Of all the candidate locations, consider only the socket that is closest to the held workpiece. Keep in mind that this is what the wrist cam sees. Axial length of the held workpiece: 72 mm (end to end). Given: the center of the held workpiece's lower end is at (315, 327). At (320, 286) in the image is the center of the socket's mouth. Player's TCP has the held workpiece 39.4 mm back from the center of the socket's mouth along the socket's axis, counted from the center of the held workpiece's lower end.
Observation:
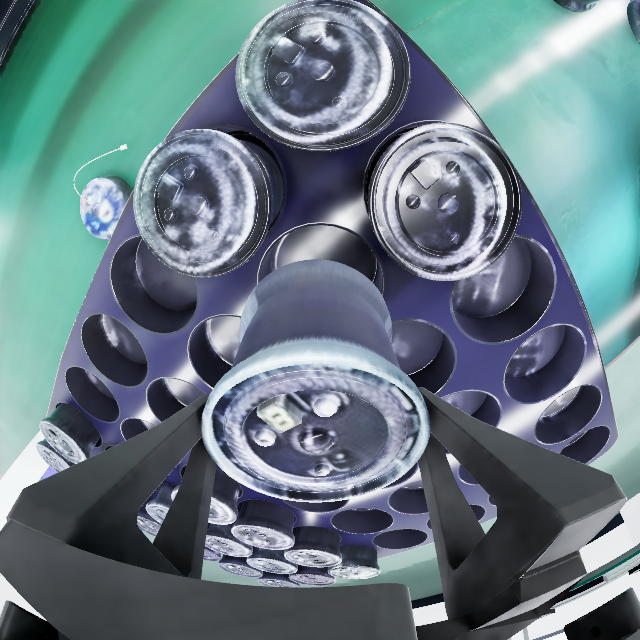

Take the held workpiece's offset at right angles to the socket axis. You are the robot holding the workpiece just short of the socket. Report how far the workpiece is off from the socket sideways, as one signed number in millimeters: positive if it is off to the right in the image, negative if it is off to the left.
+1.7 mm

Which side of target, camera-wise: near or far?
Far.

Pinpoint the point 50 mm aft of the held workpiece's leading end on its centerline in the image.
(315, 400)

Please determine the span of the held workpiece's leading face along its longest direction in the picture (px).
144 px

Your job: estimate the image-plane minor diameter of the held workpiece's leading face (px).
124 px

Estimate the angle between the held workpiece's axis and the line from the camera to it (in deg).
32°

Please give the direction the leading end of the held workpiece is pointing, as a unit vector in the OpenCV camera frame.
[-0.01, -0.50, 0.86]

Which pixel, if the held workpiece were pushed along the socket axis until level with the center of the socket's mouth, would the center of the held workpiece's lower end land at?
(322, 293)

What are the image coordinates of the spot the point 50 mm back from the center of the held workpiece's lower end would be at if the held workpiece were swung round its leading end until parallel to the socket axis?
(302, 399)
